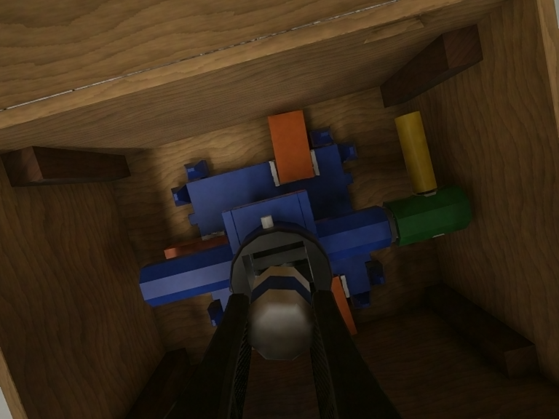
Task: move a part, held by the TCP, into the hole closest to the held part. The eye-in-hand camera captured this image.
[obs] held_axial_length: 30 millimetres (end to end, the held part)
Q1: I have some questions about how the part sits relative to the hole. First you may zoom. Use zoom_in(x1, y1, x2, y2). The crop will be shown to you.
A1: zoom_in(210, 180, 380, 350)
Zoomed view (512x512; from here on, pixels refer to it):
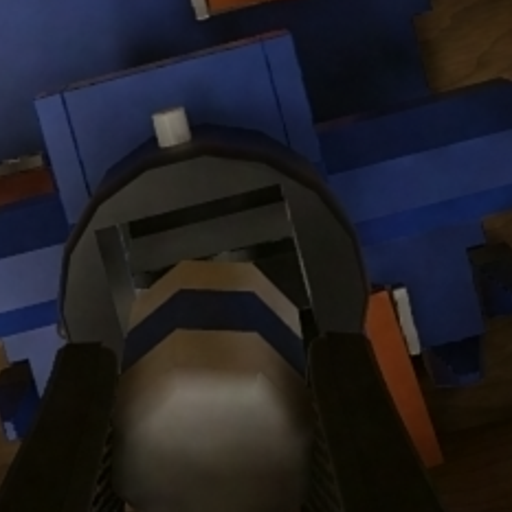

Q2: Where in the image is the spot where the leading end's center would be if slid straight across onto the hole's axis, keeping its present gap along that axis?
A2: (214, 325)

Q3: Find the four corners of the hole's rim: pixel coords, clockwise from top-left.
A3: (92, 229), (282, 181), (332, 376), (147, 422)

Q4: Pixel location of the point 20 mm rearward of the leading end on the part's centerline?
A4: (212, 414)

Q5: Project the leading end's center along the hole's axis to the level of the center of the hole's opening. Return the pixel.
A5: (213, 306)

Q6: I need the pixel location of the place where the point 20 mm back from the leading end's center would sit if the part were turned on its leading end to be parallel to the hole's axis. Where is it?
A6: (214, 390)

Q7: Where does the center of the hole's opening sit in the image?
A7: (214, 303)

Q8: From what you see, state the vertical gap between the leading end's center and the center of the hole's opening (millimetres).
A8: 9.0

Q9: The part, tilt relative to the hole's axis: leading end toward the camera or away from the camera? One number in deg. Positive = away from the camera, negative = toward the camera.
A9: -9

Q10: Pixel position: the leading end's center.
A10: (213, 328)

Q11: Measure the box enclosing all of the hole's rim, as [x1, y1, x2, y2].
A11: [92, 181, 332, 422]

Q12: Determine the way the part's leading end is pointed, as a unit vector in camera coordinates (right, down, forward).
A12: [0.01, -0.27, 0.96]
